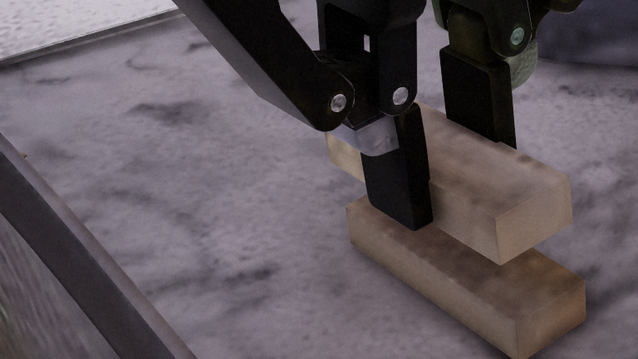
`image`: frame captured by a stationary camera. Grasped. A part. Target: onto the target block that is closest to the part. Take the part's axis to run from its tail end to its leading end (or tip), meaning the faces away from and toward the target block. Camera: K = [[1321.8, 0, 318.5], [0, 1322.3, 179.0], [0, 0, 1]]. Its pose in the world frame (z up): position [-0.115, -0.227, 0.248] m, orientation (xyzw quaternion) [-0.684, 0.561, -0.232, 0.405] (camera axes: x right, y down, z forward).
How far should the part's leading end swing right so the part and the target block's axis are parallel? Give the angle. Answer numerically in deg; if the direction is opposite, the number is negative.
-2
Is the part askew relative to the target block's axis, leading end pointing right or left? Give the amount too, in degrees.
2° right
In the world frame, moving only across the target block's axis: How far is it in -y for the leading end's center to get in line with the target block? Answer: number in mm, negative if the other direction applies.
1.8
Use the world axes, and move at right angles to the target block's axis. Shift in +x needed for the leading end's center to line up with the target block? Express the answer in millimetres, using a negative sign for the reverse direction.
3.1
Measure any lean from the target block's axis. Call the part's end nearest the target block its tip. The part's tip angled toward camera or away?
toward
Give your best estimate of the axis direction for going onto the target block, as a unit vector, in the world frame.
[0.00, 0.00, -1.00]
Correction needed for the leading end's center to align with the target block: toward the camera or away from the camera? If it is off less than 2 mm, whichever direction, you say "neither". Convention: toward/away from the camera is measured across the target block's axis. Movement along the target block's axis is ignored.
Away
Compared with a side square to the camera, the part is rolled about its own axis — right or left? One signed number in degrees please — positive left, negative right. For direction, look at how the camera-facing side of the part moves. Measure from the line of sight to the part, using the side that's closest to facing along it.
-35
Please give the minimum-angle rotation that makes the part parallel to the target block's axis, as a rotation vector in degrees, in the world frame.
[2, -2, 0]
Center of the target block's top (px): (458,240)
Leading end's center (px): (444,190)
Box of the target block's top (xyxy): [342, 169, 587, 324]
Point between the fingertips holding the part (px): (445,191)
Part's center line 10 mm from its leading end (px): (439,160)
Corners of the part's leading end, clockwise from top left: (329,162), (397,127), (574,223), (500,266)
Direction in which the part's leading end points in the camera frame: [0.17, 0.83, 0.52]
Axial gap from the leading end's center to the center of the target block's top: 19.6 mm
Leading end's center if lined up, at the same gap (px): (452,184)
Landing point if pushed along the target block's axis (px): (449,246)
